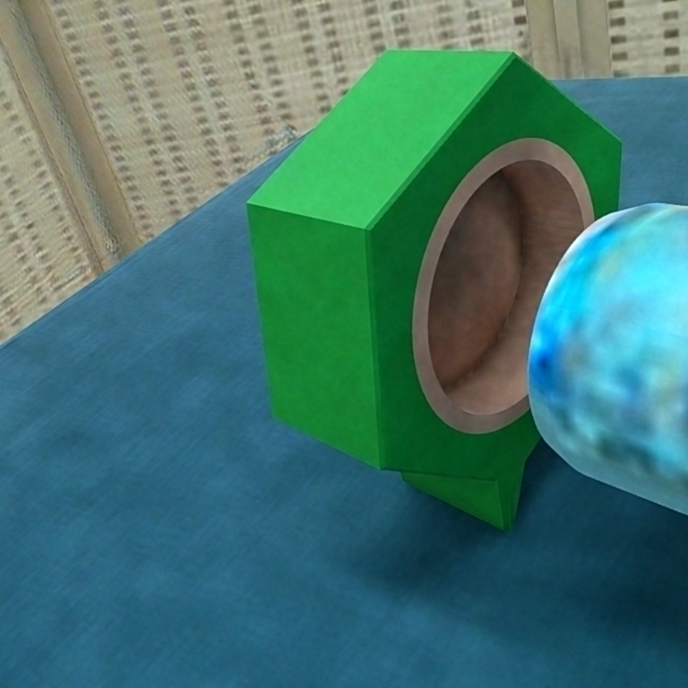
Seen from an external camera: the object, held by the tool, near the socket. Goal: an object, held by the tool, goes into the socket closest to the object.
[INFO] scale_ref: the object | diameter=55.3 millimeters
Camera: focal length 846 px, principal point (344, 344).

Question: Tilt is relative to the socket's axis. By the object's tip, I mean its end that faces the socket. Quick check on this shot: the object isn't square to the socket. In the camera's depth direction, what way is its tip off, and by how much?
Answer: Away from the camera, 2°
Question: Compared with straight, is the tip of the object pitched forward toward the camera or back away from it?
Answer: The tip is pitched back away from the camera.
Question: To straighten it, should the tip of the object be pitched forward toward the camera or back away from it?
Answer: The tip should be pitched forward toward the camera.
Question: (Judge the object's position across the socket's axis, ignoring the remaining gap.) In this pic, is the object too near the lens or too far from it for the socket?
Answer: Too far
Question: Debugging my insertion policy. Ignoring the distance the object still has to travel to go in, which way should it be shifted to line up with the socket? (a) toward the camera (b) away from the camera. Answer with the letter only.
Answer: a
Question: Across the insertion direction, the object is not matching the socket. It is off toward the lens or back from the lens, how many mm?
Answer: Back from the lens, 4.1 mm.
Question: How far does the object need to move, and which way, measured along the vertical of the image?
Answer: 4.3 mm toward the top
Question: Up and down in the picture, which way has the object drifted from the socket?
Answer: Down
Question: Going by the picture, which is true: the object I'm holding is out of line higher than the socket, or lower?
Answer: lower
